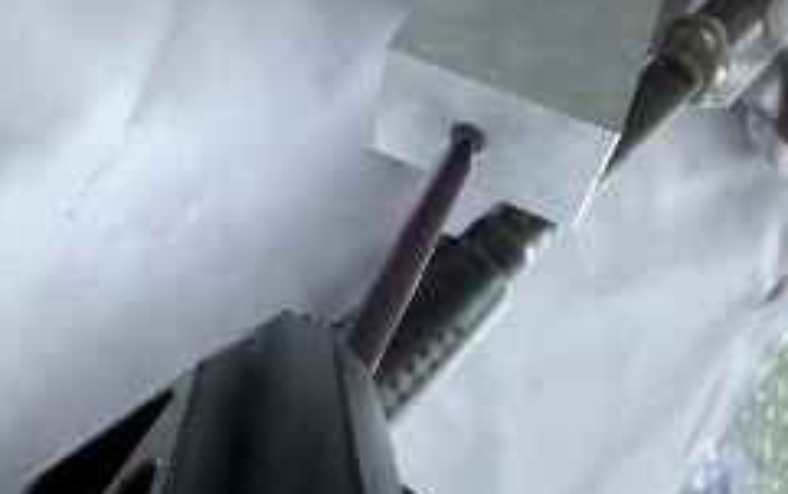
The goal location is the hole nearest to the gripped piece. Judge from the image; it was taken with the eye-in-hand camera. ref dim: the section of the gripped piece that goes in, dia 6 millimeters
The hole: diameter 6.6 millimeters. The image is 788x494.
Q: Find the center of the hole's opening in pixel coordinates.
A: (467, 138)

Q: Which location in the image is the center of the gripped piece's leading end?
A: (464, 142)

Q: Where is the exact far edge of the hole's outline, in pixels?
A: (461, 150)

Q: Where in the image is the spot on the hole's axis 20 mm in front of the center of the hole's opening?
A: (421, 225)

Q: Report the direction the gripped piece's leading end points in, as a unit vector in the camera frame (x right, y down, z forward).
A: [0.39, -0.68, 0.62]

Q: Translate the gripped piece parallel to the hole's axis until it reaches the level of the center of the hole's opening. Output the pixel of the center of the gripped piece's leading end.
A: (466, 138)

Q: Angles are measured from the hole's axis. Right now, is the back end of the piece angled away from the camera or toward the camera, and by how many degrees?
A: Away from the camera, 3 degrees

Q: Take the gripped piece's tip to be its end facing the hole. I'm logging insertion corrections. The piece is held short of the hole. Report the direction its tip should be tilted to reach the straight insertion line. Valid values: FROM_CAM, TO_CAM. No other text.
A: FROM_CAM

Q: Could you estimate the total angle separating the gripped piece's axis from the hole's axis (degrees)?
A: 3°
